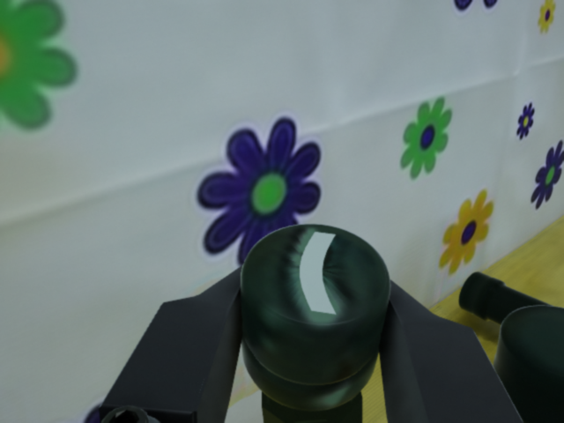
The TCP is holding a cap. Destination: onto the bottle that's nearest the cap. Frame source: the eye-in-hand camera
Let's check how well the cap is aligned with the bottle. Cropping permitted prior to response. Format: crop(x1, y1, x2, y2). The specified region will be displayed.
crop(140, 123, 440, 423)
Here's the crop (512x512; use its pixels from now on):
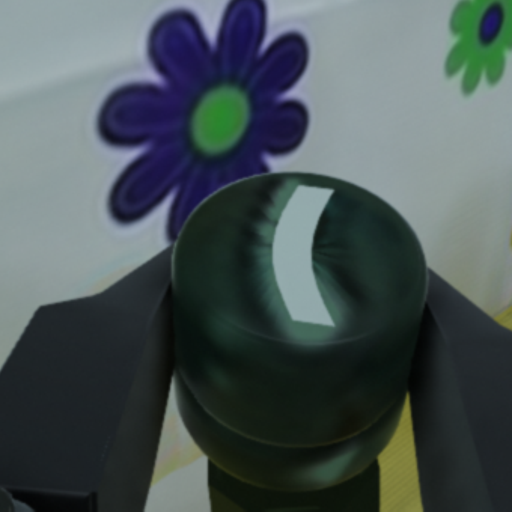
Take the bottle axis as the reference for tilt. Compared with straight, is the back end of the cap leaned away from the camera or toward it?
Toward the camera
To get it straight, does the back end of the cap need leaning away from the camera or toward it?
Away from the camera
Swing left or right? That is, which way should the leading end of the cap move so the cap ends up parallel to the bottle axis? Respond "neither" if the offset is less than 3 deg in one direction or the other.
right
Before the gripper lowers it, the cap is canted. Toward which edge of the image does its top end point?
Right
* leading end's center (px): [287, 390]
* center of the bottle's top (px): [290, 448]
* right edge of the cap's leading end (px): [397, 390]
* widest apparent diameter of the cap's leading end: 222 px
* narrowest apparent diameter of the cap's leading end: 190 px
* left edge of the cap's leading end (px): [177, 390]
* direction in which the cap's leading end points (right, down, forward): [-0.02, 0.78, 0.63]
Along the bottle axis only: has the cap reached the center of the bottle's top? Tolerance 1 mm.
no
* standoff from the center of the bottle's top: 11.5 mm
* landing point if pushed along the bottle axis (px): [291, 450]
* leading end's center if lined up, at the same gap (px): [286, 388]
